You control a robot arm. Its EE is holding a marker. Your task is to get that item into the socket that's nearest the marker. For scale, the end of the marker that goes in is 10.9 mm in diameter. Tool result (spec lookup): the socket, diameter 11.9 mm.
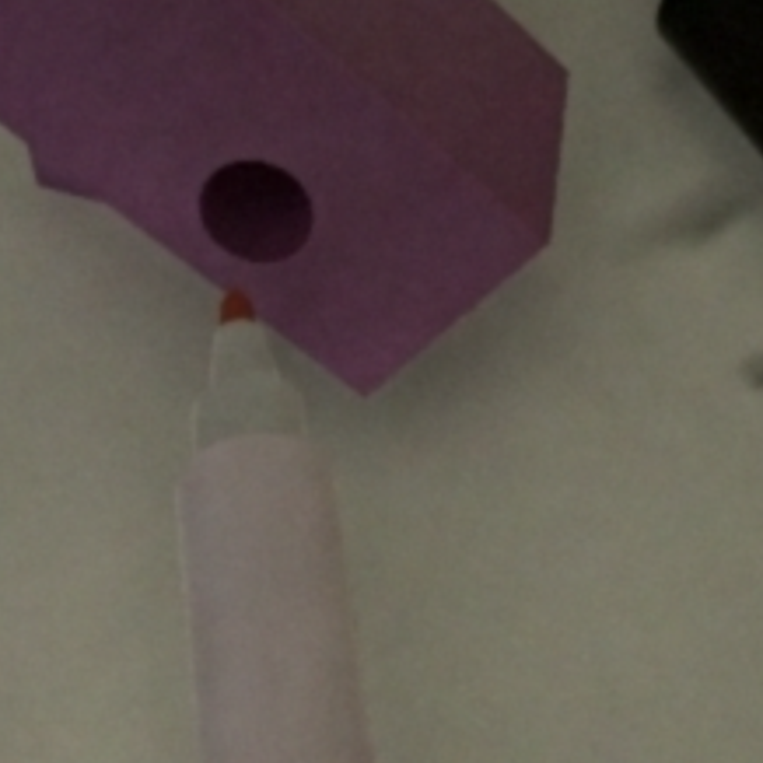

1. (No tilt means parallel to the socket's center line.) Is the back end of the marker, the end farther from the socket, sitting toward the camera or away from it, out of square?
Away from it
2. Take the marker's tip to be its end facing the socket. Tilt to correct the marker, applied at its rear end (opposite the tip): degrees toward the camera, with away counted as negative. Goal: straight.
4°
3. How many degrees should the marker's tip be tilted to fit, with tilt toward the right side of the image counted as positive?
16°
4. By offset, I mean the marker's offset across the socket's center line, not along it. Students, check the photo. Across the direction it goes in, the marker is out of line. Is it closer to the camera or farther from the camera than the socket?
Closer
